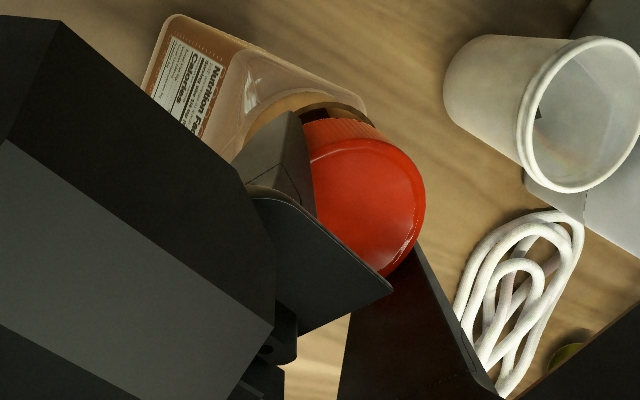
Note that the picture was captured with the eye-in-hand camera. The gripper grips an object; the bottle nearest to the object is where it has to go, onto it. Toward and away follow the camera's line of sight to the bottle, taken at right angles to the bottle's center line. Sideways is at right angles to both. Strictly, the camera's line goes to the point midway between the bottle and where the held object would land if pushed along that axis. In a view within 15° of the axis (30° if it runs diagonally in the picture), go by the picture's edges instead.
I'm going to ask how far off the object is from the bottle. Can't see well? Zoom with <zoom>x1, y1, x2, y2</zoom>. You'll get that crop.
<zoom>180, 60, 460, 340</zoom>
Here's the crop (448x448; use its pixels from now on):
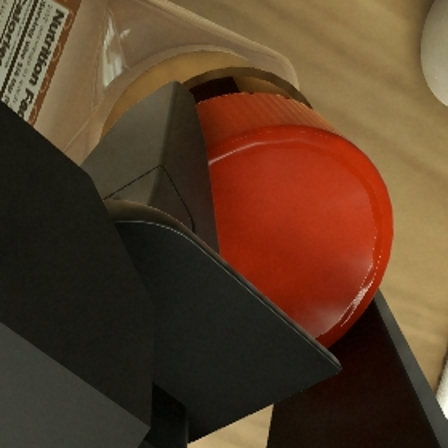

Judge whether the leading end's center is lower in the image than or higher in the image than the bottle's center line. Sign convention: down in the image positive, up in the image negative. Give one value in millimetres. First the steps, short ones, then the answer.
Leading end at (231, 220), bottle at (229, 177)
Gap along the axis ≈ 3.6 mm
Pushed straight on, it lands at (221, 212)
Its miss has a component of 33.2 px down in the image
Scale that way ≈ 6.19 px/mm
Offset = 33.2 / 6.19 = 5.4 mm
=> 5.4

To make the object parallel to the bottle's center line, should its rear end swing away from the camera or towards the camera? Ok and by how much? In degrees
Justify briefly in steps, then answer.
If it were straight, the object would be seen about 35° from end-on
It's seen about 35° from end-on
Its rear end leans 35 - 35 = 0°
=> 0 degrees

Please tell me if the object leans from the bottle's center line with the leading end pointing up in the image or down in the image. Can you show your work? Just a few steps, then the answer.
Leading end at (231, 220)
10 mm back along its center line: (255, 249)
If it were straight, that would be at (261, 243)
The difference has a component of 7.7 px down in the image
At about 6.55 px/mm, that's 7.7 / 6.55 = 1.2 mm
Its rear end leans asin(1.2 / 10) = 7° that way, so its leading end points up in the image
=> up

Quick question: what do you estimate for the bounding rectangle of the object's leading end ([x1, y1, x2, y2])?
[98, 91, 354, 338]

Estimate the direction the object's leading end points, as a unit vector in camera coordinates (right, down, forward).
[-0.36, -0.44, 0.82]

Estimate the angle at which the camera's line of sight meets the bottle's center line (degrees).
34 degrees

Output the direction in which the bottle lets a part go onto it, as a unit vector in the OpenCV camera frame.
[-0.45, -0.36, 0.82]

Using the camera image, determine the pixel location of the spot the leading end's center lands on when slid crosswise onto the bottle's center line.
(239, 184)
